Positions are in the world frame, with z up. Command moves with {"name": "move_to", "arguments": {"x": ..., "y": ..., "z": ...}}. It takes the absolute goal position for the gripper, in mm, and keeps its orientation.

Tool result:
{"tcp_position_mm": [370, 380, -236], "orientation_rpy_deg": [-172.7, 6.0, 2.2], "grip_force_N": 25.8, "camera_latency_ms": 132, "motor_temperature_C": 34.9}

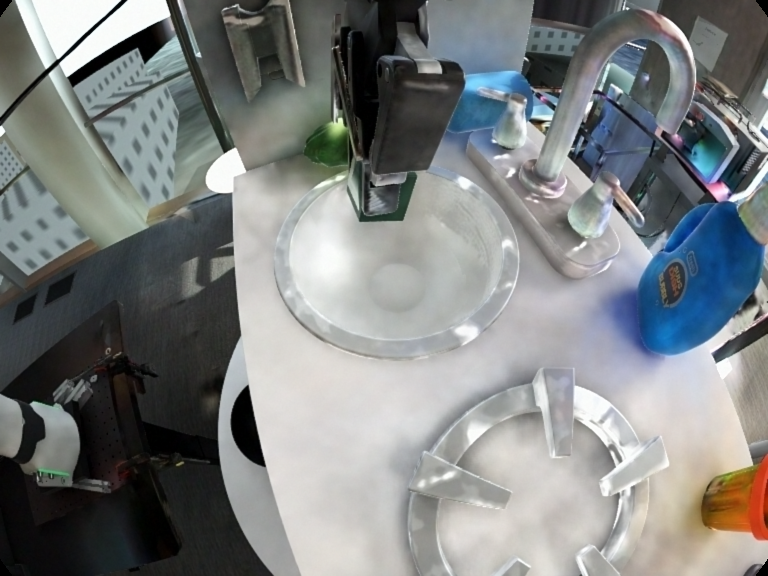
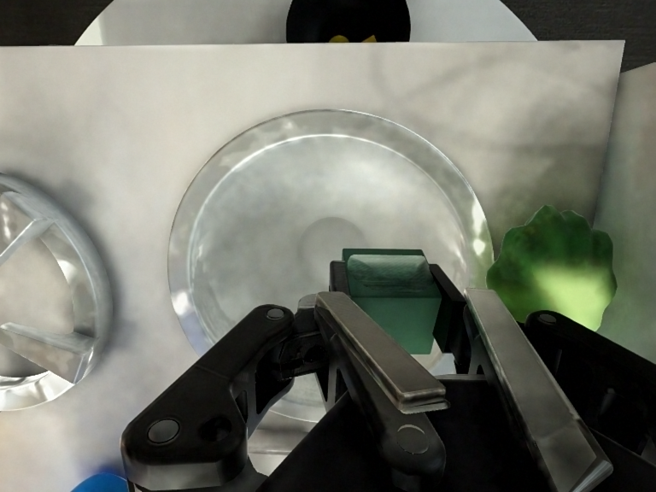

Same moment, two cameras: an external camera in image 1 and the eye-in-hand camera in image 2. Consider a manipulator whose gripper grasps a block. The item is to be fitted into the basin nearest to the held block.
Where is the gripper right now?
[370, 380, -236]
